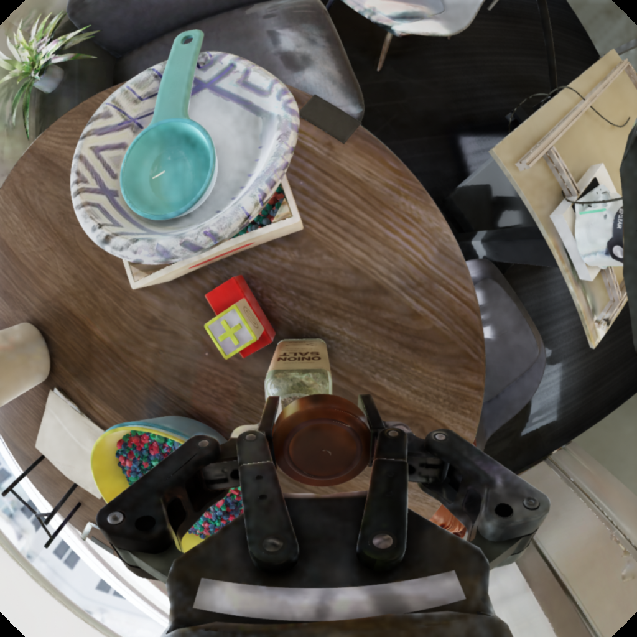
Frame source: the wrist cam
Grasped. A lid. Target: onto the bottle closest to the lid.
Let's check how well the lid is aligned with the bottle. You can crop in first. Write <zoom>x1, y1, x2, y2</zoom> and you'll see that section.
<zoom>230, 360, 430, 560</zoom>
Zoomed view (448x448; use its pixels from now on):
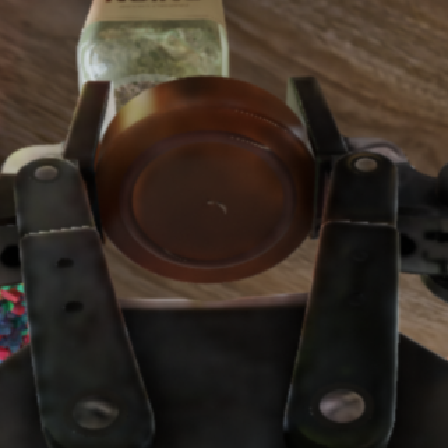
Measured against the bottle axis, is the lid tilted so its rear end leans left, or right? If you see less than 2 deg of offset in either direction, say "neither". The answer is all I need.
neither
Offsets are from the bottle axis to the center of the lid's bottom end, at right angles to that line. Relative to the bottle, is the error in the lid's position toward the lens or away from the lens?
Toward the lens
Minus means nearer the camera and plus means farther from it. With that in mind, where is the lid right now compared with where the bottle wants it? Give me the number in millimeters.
-12 mm
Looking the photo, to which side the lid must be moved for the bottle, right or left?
Left
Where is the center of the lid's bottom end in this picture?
(206, 170)
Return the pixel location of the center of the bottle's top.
(151, 139)
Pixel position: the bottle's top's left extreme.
(76, 137)
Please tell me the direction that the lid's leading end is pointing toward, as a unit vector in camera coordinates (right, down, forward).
[-0.02, -0.20, 0.98]
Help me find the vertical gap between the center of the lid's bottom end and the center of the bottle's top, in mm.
32 mm
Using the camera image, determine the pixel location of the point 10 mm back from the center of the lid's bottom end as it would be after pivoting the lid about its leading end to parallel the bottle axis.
(208, 198)
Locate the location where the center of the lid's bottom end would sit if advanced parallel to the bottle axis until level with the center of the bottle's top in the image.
(201, 99)
